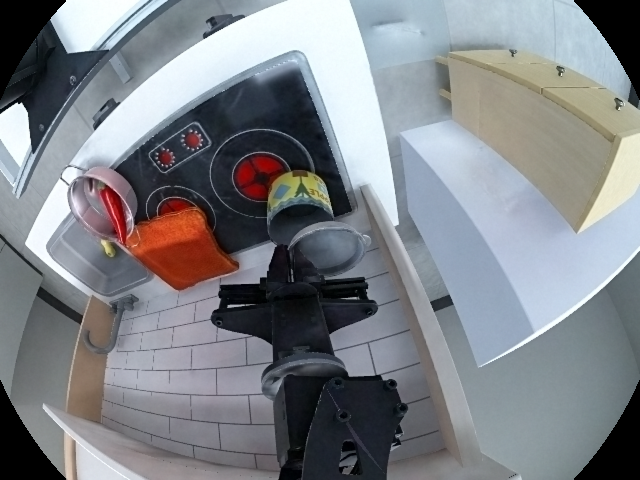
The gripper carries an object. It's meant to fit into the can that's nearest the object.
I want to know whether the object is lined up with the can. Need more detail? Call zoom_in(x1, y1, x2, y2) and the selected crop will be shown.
zoom_in(260, 170, 440, 350)
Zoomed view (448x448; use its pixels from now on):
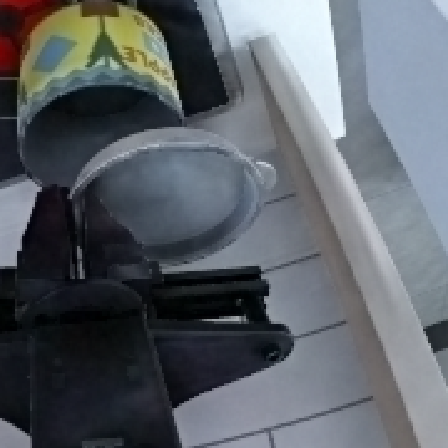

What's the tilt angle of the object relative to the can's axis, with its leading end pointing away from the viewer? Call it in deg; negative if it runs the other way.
-1

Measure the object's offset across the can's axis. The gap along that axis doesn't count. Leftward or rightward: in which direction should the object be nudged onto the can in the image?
Leftward

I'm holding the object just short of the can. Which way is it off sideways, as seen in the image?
Right.

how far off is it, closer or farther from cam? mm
closer, 5.3 mm

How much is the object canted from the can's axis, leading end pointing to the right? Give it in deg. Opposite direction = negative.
0
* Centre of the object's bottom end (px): (162, 190)
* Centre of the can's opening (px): (103, 147)
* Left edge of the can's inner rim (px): (24, 159)
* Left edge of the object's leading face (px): (74, 203)
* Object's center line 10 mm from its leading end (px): (166, 214)
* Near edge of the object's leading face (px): (156, 128)
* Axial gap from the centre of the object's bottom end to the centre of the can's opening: 28.8 mm
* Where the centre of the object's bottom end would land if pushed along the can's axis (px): (150, 130)
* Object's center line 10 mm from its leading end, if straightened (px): (166, 214)
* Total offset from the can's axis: 18.7 mm
